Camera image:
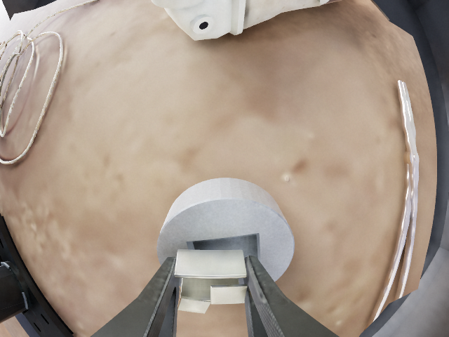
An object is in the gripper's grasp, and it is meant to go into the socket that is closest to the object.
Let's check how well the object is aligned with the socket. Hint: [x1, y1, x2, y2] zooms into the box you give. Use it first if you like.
[110, 137, 310, 337]
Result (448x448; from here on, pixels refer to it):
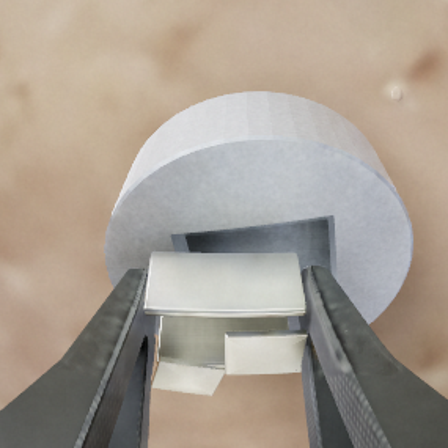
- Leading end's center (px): (223, 280)
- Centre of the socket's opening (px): (260, 275)
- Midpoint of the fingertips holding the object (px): (226, 284)
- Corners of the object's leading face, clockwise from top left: (152, 246), (295, 247), (285, 306), (162, 306)
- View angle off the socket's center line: 44°
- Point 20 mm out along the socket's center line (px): (263, 338)
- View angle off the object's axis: 53°
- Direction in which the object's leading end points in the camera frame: [-0.06, -0.45, 0.89]
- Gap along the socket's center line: 2.3 mm
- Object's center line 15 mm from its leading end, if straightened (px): (222, 327)
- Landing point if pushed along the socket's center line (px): (224, 274)

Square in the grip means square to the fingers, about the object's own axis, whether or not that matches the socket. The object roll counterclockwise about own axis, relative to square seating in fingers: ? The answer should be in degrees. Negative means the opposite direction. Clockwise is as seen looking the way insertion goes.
0

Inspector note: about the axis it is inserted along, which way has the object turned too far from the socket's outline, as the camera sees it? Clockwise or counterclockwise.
clockwise

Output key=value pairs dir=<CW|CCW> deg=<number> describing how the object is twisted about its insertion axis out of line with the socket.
dir=CW deg=10

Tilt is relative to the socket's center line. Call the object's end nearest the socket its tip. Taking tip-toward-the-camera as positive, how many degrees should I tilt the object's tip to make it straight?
-8 degrees

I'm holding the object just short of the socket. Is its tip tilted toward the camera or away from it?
Toward the camera.

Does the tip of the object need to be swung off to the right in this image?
Yes.

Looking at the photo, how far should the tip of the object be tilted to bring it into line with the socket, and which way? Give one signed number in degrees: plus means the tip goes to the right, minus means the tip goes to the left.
2°

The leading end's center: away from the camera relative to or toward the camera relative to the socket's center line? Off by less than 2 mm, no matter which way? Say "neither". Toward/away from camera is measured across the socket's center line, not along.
neither
